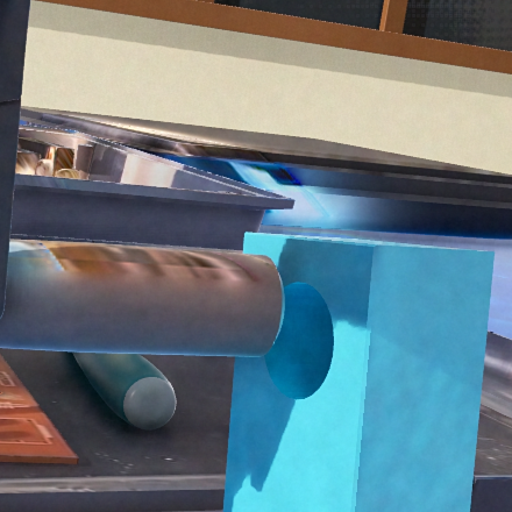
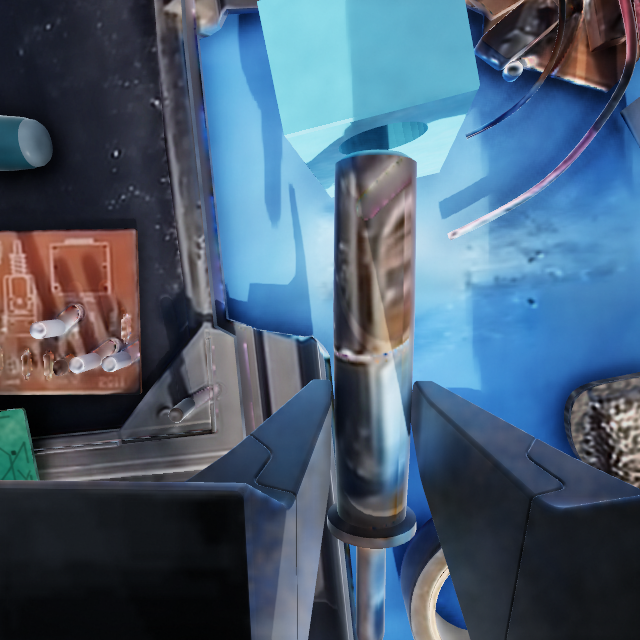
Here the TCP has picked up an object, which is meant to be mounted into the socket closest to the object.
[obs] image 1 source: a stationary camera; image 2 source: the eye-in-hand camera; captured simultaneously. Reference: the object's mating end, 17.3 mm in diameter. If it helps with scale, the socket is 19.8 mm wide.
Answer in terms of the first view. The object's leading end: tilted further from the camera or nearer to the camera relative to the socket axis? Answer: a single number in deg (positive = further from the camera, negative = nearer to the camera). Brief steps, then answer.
If it were straight, the object would be seen about 55° from end-on
It's seen about 66° from end-on
Its tail end leans 66 - 55 = 11° further from the camera, so its leading end points nearer to the camera
Final answer: -11

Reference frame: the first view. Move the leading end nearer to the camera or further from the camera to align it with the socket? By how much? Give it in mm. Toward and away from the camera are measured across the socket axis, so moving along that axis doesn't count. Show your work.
The first view: leading end at [268, 306], socket at [297, 340]
The second view: leading end at [375, 157], socket at [382, 139]
Let g be the gap along the axis, d the offset away from the first view's camera, and s the offset downward in the first view
s ≈ -5.8 mm
In the first view it looks 4.8 mm out along the axis: 0.8 g + 0.6 d + 0.01 s = 4.8
In the second view it looks -2.1 mm across the axis (right is positive): -1.0 d + 0.07 s = -2.1
Solving: g = 4.8 mm, d = 1.7 mm
Final answer: nearer, 1.7 mm

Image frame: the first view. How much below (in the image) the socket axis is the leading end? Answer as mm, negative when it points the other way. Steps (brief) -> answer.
Leading end at [268, 306], socket at [297, 340]
Gap along the axis ≈ 4.7 mm
Pushed straight in, it lands at [291, 306]
Its miss has a component of 33.8 px toward the top of the picture
Scale that way ≈ 5.89 px/mm
Offset = 33.8 / 5.89 = 5.7 mm
Final answer: -5.7

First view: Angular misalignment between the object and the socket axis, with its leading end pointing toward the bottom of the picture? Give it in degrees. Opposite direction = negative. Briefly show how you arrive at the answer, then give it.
Leading end at [268, 306]
30 mm back along its center line: [97, 297]
If it were straight, that would be at [111, 302]
The difference has a component of 4.8 px toward the top of the picture
At about 6.32 px/mm, that's 4.8 / 6.32 = 0.8 mm
Its tail end leans asin(0.8 / 30) = 2° that way, so its leading end points toward the bottom of the picture
Final answer: 2
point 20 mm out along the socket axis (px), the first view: [197, 340]
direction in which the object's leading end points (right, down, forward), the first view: [0.94, 0.04, 0.33]
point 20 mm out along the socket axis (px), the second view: [399, 229]
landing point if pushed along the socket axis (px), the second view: [371, 135]
